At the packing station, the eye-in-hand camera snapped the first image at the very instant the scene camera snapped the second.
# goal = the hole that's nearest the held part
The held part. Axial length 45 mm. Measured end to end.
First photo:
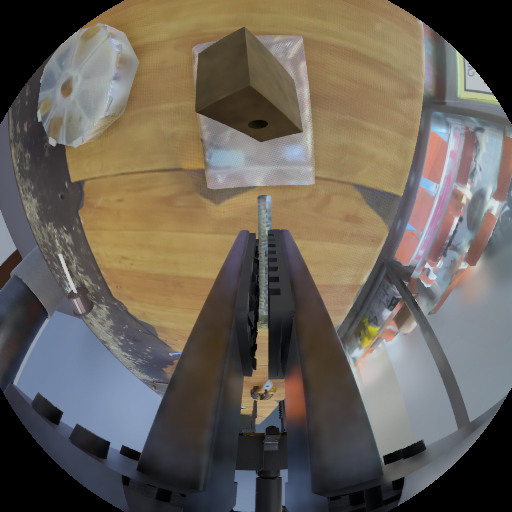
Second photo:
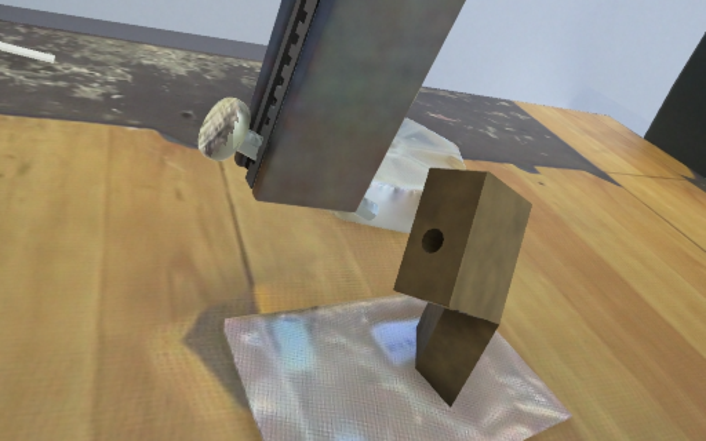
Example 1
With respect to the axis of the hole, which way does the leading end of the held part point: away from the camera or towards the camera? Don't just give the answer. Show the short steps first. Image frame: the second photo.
If it were straight, the held part would be seen about 44° from end-on
It's seen about 47° from end-on
Its rear end leans 47 - 44 = 3° away from the camera, so its leading end points towards the camera
Answer: Towards
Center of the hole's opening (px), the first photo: (257,124)
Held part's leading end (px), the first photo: (264,195)
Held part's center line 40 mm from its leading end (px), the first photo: (265,309)
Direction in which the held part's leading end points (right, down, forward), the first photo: [-0.01, -0.99, -0.16]
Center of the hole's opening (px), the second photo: (432,240)
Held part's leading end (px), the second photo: (372,212)
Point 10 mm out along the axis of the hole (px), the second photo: (411,230)
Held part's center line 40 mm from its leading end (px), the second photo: (238,137)
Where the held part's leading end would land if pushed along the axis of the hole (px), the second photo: (432,241)
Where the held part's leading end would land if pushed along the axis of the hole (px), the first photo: (258,124)
